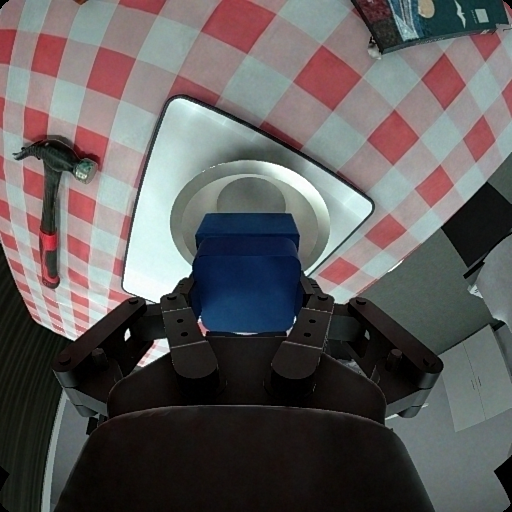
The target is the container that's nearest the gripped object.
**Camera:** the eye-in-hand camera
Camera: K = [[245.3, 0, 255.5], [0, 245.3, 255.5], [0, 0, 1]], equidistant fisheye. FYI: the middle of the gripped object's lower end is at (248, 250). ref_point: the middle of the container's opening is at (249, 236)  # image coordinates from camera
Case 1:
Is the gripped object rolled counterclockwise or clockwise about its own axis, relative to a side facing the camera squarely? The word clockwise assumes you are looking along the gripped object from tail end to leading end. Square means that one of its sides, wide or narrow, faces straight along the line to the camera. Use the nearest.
counterclockwise
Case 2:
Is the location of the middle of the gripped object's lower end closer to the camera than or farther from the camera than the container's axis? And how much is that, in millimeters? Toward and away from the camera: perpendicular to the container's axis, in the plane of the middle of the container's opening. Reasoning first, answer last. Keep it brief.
Leading end at (248, 250), container at (249, 236)
Gap along the axis ≈ 17.2 mm
Pushed straight in, it lands at (249, 236)
Its miss has a component of 0.6 px closer to the camera
Scale that way ≈ 0.91 px/mm
Offset = 0.6 / 0.91 = 0.7 mm
Final answer: closer, 0.7 mm
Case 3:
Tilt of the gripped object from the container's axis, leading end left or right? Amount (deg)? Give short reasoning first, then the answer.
Leading end at (248, 250)
50 mm back along its center line: (247, 290)
If it were straight, that would be at (245, 303)
The difference has a component of 0.7 px right
At about 1.59 px/mm, that's 0.7 / 1.59 = 0.4 mm
Its tail end leans asin(0.4 / 50) = 0° that way
Final answer: 0°
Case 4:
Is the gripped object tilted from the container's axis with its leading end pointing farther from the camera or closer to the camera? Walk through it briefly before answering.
Leading end at (248, 250)
50 mm back along its center line: (247, 290)
If it were straight, that would be at (245, 303)
The difference has a component of 11.3 px closer to the camera
At about 0.92 px/mm, that's 11.3 / 0.92 = 12.3 mm
Its tail end leans asin(12.3 / 50) = 14° that way, so its leading end points farther from the camera
Final answer: farther
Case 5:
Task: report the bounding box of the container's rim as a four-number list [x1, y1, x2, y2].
[182, 174, 317, 280]
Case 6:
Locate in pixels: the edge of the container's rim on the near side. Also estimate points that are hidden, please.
(253, 174)
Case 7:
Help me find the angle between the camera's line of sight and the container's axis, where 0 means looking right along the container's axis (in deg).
40°
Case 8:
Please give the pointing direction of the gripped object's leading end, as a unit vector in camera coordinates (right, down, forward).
[-0.01, -0.51, 0.86]
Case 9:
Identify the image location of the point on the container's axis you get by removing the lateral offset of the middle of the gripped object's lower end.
(248, 251)
